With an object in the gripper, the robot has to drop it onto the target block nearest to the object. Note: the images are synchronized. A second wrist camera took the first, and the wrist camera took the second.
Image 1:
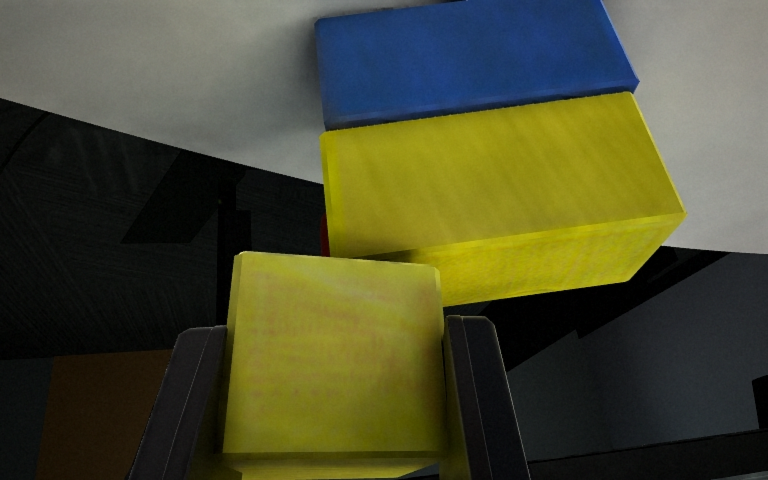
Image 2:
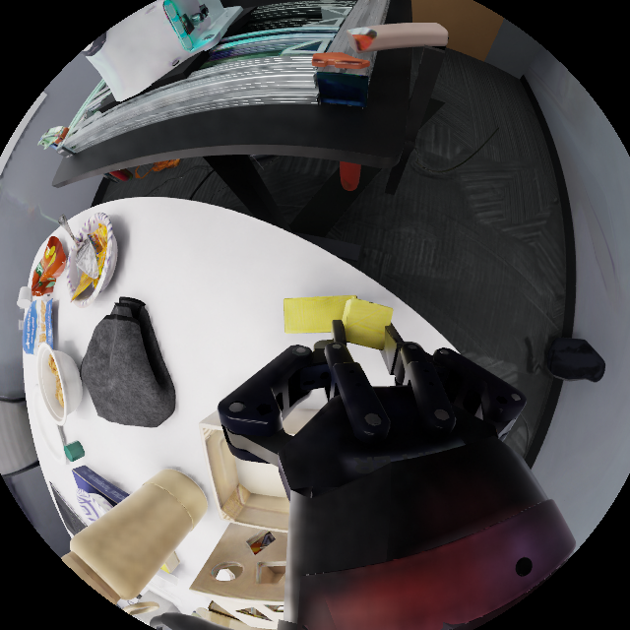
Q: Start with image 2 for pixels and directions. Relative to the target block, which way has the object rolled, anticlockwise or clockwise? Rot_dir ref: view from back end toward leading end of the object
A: clockwise

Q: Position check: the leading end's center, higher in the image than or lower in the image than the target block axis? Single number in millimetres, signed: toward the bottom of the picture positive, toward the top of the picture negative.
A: 7

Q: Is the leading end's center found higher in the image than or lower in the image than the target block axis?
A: lower

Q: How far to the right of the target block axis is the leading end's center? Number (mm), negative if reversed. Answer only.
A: 32

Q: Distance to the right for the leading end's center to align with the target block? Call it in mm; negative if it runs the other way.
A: -32

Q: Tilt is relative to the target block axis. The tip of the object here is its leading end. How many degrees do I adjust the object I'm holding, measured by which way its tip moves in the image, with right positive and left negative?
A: 5°

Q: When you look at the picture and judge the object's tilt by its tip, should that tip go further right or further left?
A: The tip should go further right.

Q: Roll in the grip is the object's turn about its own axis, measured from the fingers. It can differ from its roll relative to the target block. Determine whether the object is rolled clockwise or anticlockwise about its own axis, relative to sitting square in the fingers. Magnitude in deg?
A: 12° clockwise

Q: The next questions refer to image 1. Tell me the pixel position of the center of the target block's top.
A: (500, 274)

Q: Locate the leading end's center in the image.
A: (328, 294)

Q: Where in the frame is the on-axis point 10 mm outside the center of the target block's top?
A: (513, 326)

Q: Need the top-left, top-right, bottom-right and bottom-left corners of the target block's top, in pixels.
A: (330, 264), (694, 214), (630, 282), (348, 321)

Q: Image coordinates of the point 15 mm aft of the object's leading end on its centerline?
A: (327, 384)

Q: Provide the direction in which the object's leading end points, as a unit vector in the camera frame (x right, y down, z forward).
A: [-0.04, -0.88, 0.47]

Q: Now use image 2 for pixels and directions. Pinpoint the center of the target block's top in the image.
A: (320, 314)

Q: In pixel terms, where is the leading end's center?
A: (360, 323)

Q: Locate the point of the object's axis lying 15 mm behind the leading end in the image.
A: (364, 323)

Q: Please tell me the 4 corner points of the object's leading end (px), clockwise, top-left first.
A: (346, 299), (383, 309), (374, 346), (337, 337)

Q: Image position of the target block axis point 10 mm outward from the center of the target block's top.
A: (319, 314)

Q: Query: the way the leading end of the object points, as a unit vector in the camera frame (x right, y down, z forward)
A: [0.01, 0.01, 1.00]

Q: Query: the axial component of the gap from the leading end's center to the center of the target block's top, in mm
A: 3

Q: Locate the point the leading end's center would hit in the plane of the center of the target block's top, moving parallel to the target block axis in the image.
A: (360, 323)

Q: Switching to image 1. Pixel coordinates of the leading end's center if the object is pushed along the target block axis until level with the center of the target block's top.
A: (326, 280)
